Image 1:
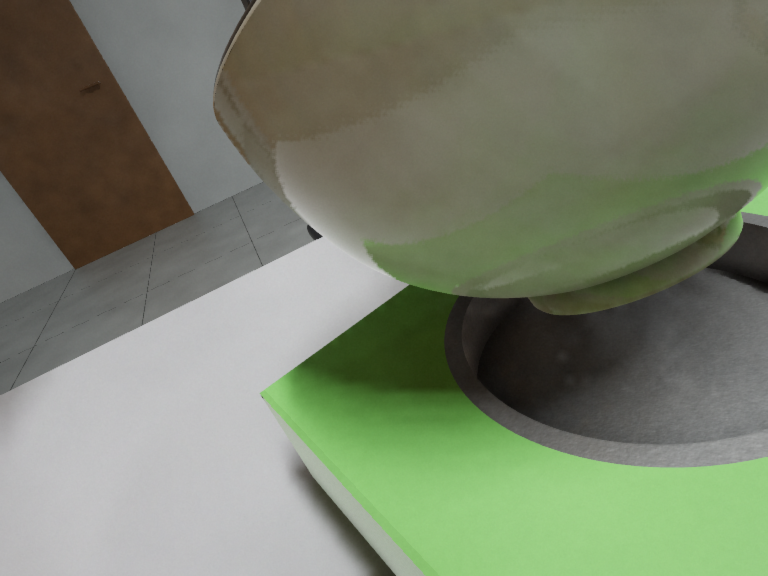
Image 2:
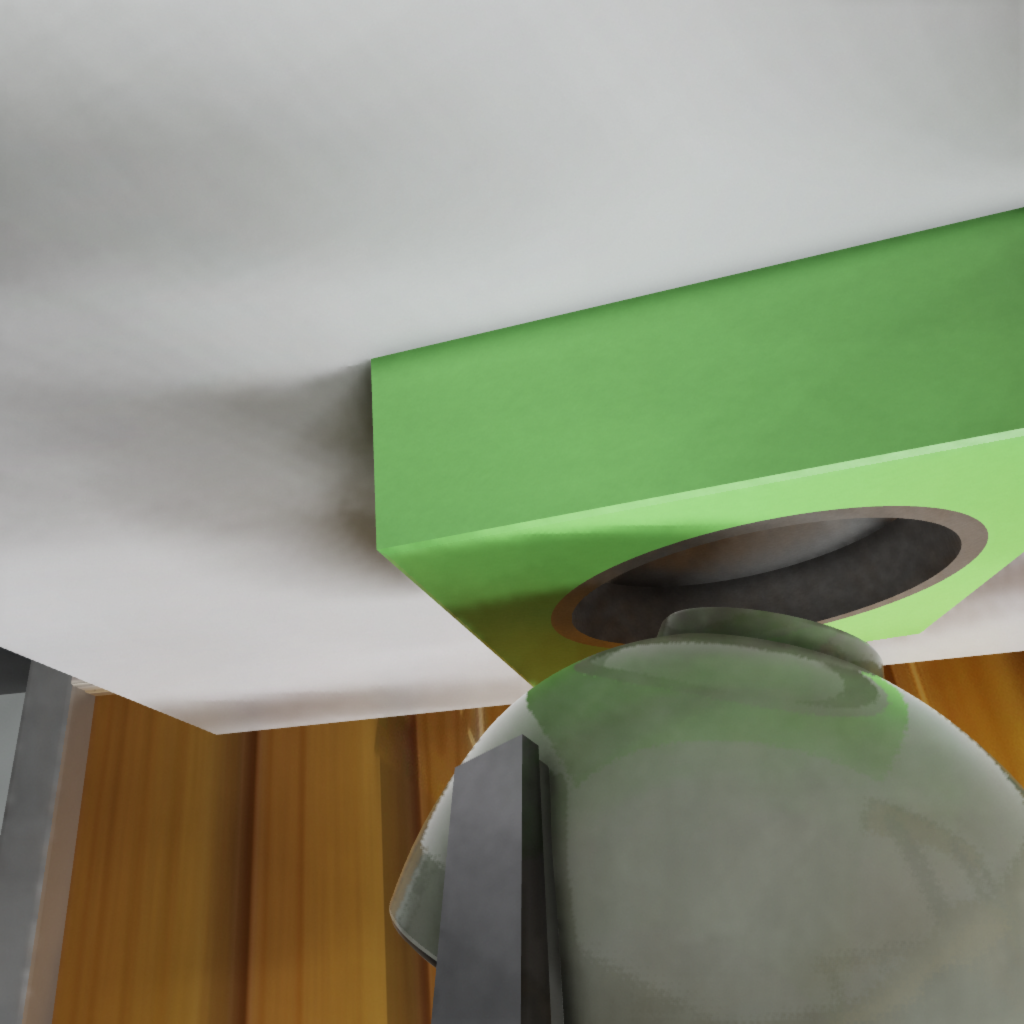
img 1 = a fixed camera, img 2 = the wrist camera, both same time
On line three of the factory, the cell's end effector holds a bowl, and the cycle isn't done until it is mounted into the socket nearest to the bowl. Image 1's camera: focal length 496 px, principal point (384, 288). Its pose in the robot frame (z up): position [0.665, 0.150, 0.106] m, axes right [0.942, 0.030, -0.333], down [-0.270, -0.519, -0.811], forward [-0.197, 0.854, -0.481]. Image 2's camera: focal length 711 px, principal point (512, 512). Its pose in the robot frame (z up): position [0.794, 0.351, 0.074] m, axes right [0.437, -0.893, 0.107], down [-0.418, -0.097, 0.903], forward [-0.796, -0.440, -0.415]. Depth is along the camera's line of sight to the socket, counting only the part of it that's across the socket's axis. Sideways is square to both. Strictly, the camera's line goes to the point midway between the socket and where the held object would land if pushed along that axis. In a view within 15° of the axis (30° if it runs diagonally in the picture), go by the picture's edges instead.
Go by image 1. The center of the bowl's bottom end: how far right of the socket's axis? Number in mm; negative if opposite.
0
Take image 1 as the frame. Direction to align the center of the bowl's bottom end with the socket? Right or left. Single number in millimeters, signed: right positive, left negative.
0
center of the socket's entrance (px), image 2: (754, 595)
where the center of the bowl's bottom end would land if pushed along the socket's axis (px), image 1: (632, 302)
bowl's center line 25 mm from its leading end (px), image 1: (575, 155)
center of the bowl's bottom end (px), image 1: (628, 264)
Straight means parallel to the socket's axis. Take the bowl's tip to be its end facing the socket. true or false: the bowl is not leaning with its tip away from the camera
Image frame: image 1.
true
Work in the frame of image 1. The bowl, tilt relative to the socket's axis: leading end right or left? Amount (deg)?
16° right
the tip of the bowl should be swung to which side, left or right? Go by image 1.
left
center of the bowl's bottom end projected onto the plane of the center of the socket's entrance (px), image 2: (754, 595)
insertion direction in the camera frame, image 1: [0.33, 0.81, 0.48]
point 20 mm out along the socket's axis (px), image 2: (780, 694)
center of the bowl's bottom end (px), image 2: (766, 641)
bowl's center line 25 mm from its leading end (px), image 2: (749, 772)
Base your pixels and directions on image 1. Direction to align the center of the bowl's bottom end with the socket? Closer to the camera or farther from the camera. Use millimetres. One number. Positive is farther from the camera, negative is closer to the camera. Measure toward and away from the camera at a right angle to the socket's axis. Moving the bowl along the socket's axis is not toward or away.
0
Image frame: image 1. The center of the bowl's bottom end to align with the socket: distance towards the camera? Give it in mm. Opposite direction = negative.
0
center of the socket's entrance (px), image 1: (632, 302)
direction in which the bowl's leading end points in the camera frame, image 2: [0.26, -0.90, 0.36]
